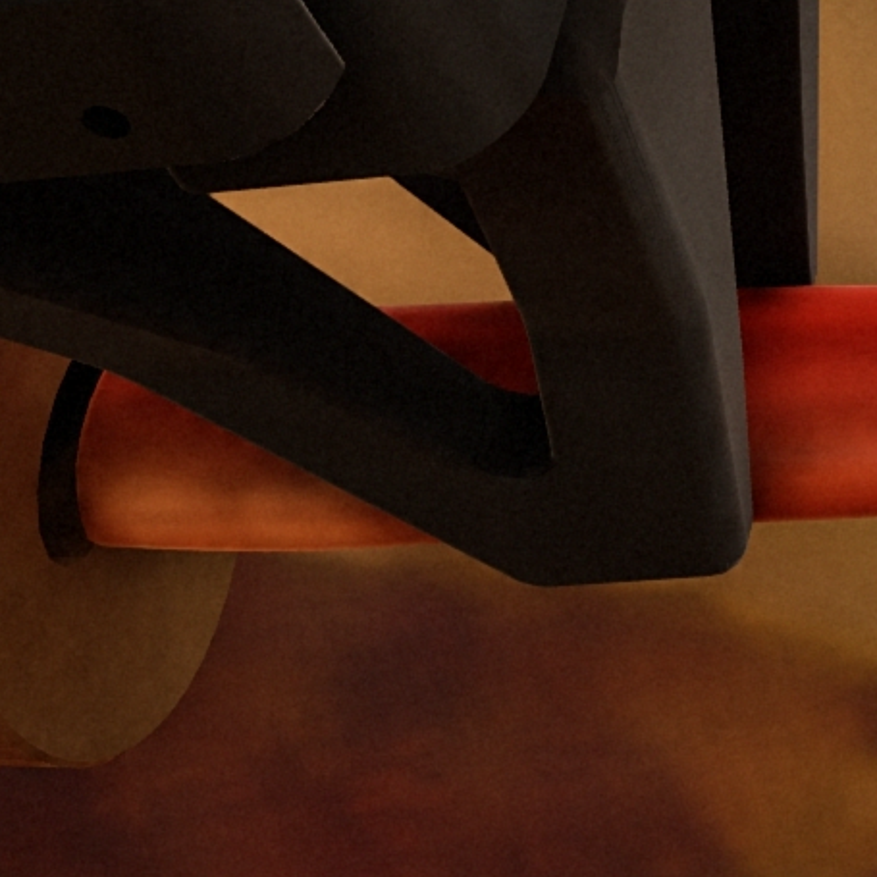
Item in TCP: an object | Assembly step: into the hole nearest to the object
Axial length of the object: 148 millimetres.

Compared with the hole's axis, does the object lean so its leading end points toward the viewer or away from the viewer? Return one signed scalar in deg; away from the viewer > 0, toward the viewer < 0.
-1
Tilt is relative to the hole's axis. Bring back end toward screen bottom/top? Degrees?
Toward screen bottom, 3°
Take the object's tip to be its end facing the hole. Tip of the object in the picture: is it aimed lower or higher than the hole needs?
lower
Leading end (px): (102, 437)
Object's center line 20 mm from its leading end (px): (399, 423)
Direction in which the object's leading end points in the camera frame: [-0.85, 0.03, 0.52]
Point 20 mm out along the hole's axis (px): (385, 441)
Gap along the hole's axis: 0.6 mm
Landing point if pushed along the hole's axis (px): (93, 437)
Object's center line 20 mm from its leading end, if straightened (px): (396, 440)
